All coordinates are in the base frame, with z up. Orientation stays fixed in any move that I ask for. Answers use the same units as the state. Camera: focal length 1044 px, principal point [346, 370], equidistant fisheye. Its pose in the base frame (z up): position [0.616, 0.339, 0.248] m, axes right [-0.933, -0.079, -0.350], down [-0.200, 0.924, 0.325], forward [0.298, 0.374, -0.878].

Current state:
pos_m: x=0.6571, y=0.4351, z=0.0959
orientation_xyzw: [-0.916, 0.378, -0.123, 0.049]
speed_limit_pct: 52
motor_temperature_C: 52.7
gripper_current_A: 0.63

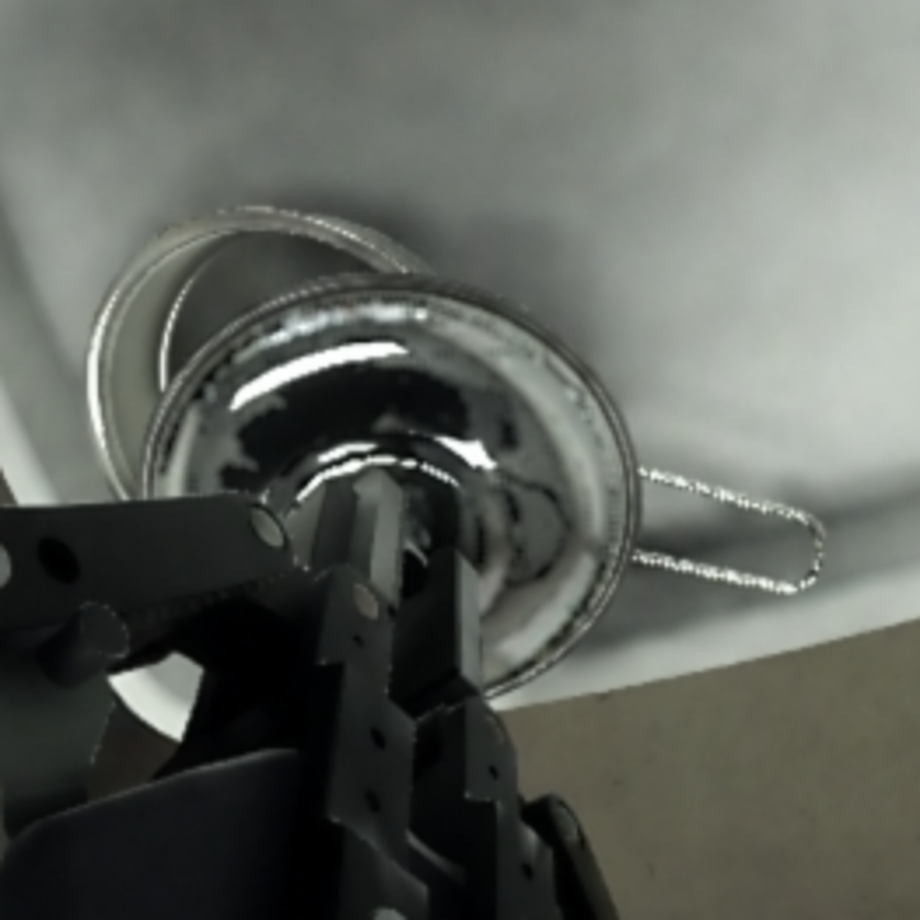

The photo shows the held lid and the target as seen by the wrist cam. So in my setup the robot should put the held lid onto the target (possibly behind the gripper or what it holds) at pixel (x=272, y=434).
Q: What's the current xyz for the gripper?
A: x=0.6571, y=0.4351, z=0.0959
